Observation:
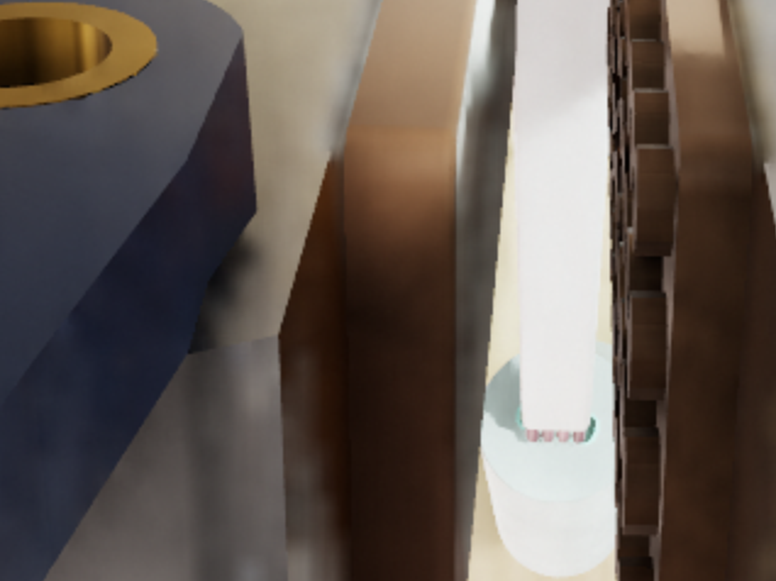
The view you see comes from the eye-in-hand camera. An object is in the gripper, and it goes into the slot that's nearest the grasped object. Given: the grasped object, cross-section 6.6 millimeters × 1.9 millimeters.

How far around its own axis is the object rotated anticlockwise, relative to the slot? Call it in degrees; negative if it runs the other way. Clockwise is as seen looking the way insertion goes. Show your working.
Across its leading end, its midline runs from [526, 436] to [585, 437]
Matched to the slot, that would run from [527, 429] to [584, 444]
So it's rolled about 13° anticlockwise
=> 13

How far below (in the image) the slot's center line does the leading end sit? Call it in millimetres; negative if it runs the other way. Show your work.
Leading end at [555, 437], slot at [557, 421]
Gap along the axis ≈ 2.7 mm
Pushed straight in, it lands at [556, 442]
Its miss has a component of 21.2 px toward the bottom of the picture
Scale that way ≈ 10.0 px/mm
Offset = 21.2 / 10.0 = 2.1 mm
=> 2.1

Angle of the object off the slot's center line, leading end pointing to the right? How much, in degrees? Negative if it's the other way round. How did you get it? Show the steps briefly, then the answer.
Leading end at [555, 437]
50 mm back along its center line: [559, 224]
If it were straight, that would be at [551, 298]
The difference has a component of 8.2 px to the right
At about 13.31 px/mm, that's 8.2 / 13.31 = 0.6 mm
Its back end leans asin(0.6 / 50) = 1° that way, so its leading end points to the left
=> -1

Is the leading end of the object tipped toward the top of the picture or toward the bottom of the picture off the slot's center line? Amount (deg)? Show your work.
Leading end at [555, 437]
50 mm back along its center line: [559, 224]
If it were straight, that would be at [551, 298]
The difference has a component of 75.1 px toward the top of the picture
At about 12.83 px/mm, that's 75.1 / 12.83 = 5.9 mm
Its back end leans asin(5.9 / 50) = 7° that way, so its leading end points toward the bottom of the picture
=> down, 7 deg
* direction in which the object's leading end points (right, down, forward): [-0.01, 0.50, 0.87]
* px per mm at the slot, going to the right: 10.0
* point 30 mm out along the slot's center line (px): [555, 346]
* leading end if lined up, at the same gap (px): [557, 415]
